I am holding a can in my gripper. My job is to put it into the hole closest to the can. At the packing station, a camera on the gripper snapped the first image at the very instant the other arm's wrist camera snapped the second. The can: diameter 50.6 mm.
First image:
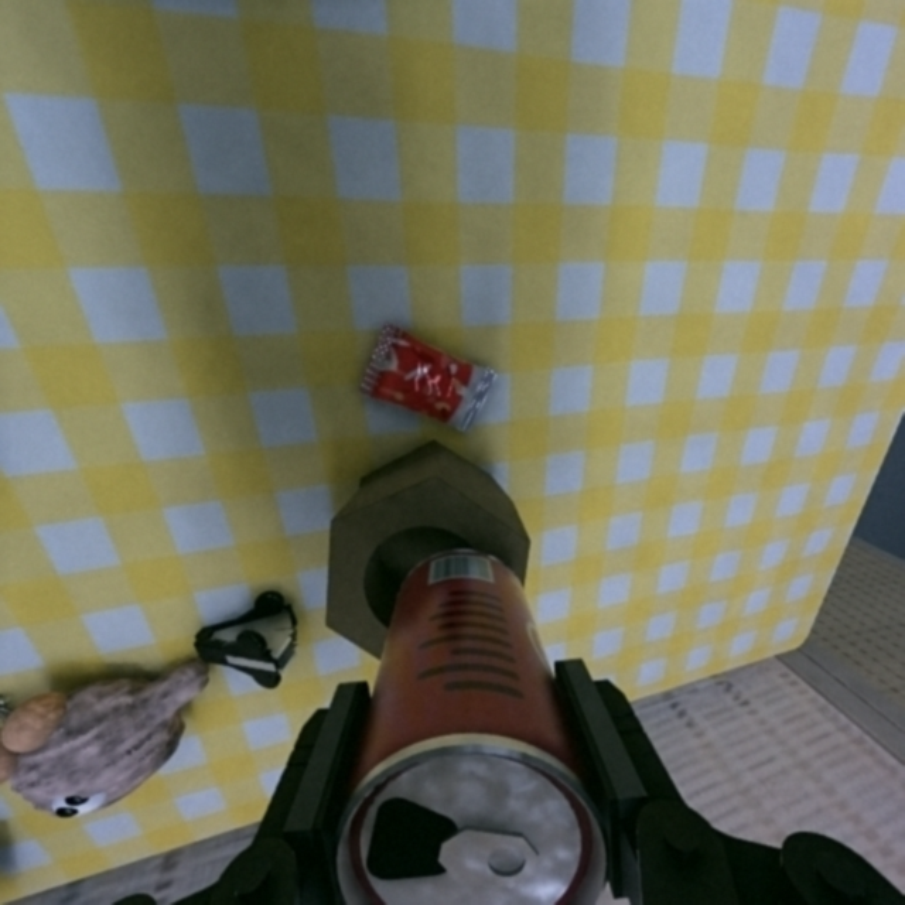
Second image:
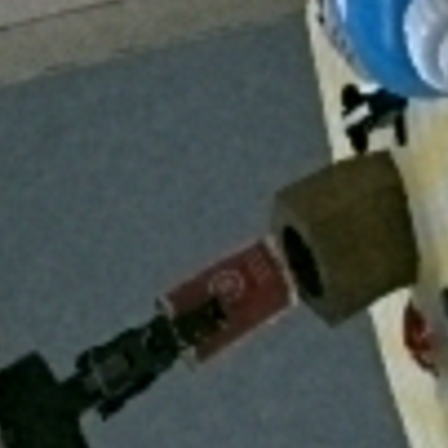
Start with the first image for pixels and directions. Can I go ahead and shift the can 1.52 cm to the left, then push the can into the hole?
Yes. It's already straight, so go ahead.
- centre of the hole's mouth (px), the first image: (425, 585)
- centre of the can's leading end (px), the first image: (461, 608)
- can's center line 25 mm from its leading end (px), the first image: (463, 649)
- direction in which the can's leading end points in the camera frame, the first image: [0.00, -0.17, 0.99]
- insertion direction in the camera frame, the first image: [0.01, -0.18, 0.98]
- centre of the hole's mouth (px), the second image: (302, 262)
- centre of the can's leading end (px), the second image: (277, 271)
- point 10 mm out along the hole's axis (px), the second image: (290, 269)
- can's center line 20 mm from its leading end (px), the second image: (253, 285)
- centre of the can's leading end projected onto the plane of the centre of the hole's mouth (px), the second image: (294, 262)
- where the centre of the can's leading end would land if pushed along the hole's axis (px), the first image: (461, 589)
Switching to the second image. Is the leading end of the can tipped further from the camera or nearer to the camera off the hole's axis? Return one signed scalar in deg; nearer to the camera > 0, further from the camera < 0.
1
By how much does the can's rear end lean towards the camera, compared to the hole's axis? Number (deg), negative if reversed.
-1
